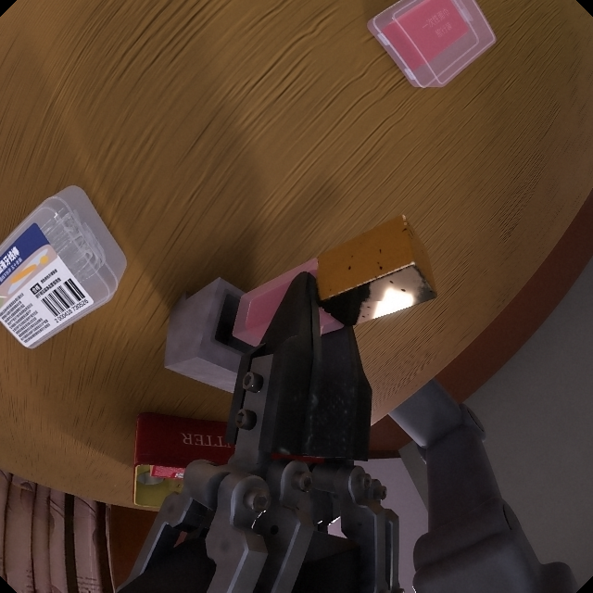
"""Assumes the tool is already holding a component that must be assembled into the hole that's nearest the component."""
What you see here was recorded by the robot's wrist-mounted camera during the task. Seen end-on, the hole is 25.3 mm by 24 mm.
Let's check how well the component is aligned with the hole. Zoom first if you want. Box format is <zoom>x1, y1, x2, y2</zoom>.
<zoom>230, 230, 440, 440</zoom>
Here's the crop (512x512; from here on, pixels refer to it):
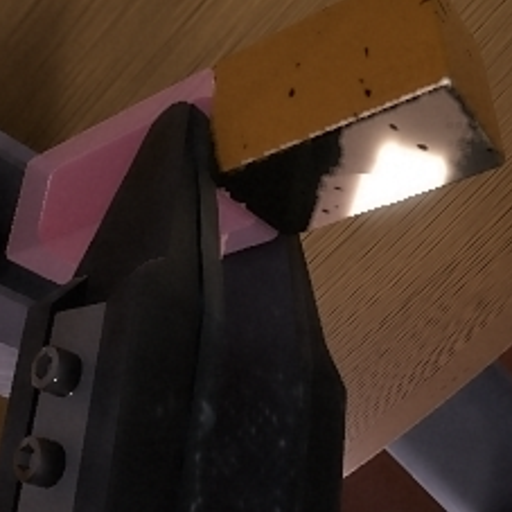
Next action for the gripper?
It's lined up and straight, so push it straight in.
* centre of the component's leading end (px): (55, 229)
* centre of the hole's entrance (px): (26, 232)
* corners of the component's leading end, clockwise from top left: (26, 159), (100, 204), (84, 298), (2, 258)
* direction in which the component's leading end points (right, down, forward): [-0.73, 0.32, 0.61]
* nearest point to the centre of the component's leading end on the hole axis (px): (54, 221)
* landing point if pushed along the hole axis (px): (26, 240)
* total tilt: 1°
